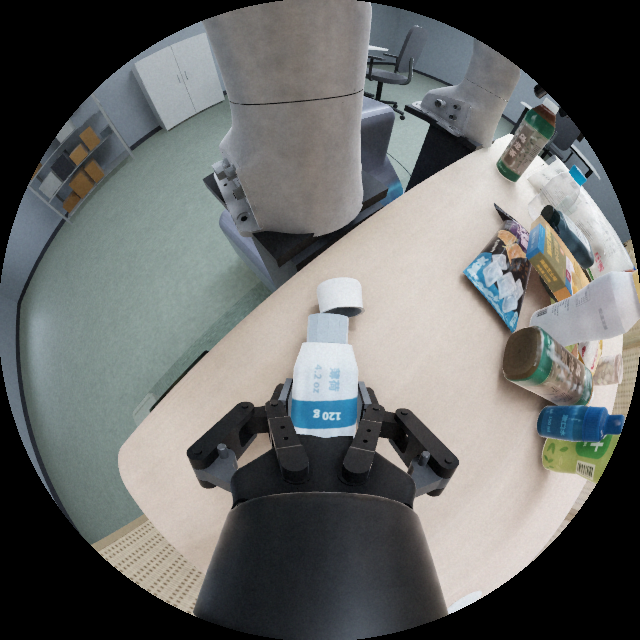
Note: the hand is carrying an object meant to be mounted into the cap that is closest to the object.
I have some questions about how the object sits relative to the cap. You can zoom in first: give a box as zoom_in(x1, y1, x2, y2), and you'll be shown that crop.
zoom_in(240, 290, 420, 470)
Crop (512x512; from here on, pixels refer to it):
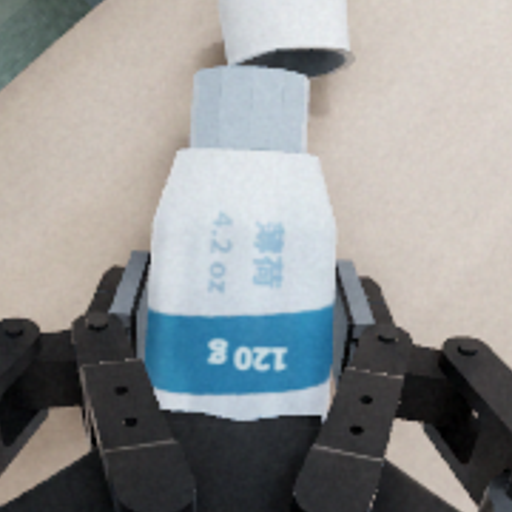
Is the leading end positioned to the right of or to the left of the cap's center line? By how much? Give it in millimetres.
11.4 mm left
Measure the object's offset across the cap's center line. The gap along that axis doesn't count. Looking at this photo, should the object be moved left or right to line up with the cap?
It should be moved right.
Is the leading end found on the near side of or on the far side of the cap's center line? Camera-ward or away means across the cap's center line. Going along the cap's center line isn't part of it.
near side
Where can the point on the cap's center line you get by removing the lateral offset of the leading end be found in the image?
(291, 81)
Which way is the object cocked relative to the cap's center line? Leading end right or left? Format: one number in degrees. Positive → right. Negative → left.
+8
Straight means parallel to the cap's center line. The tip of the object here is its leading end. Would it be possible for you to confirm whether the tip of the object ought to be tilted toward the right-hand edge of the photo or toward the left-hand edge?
It ought to be tilted toward the left-hand edge.
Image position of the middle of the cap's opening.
(289, 66)
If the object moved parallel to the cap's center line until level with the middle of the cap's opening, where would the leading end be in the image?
(249, 61)
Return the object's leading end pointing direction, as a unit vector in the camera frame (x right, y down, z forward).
[0.05, -0.98, 0.17]
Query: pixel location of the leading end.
(251, 77)
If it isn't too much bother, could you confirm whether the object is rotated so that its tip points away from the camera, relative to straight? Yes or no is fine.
No
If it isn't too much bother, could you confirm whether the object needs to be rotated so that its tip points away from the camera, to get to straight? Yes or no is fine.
Yes
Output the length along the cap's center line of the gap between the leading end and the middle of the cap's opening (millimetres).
4.6
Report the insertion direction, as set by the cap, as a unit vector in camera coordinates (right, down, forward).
[-0.09, -0.96, 0.25]
